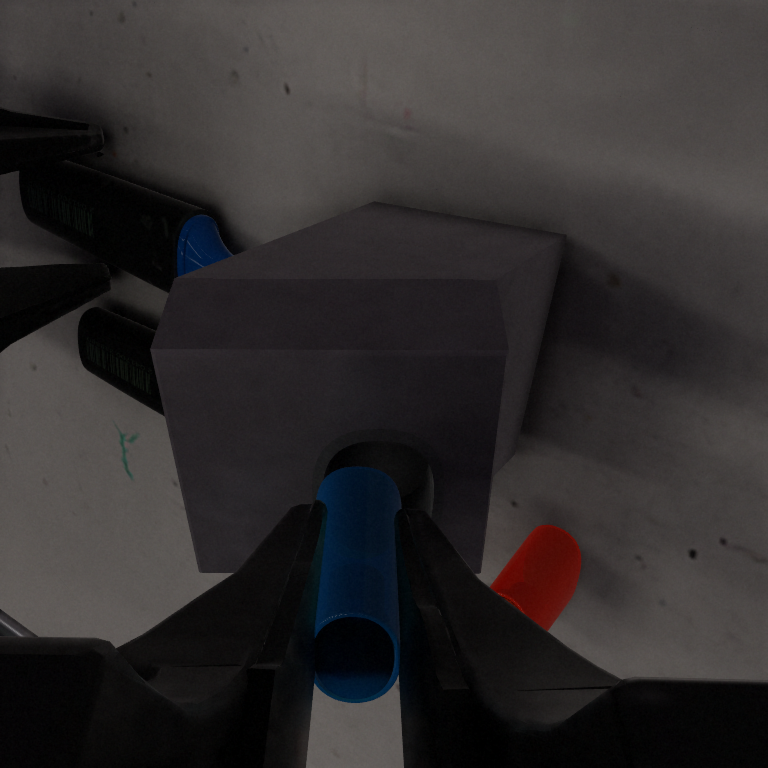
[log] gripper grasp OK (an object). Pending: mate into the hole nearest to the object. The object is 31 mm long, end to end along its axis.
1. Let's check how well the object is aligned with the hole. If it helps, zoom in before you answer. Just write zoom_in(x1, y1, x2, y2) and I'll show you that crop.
zoom_in(110, 250, 560, 700)
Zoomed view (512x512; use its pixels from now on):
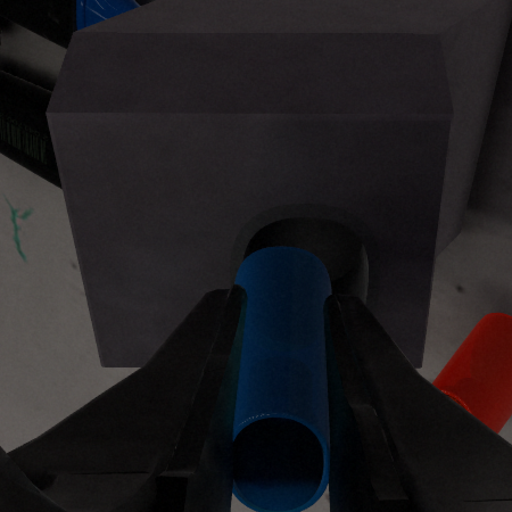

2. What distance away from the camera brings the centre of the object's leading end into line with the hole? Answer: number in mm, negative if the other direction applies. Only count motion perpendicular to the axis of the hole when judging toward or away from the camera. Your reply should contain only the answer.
4.0

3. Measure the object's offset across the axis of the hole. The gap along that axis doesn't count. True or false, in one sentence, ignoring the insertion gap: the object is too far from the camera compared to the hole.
False, it is not too far from the camera.

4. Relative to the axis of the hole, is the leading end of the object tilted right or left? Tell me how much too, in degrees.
0°

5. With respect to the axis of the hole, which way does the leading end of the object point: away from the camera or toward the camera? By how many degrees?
0°

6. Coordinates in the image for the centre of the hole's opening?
(305, 285)

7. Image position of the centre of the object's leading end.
(283, 302)

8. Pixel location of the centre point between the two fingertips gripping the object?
(282, 286)

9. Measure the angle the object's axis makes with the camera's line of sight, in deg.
49°

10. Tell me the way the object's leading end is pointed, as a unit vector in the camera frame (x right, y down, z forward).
[0.00, -0.64, 0.77]

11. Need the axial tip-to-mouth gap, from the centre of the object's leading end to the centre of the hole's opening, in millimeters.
7.6 mm

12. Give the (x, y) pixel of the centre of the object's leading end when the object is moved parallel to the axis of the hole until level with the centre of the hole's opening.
(284, 268)
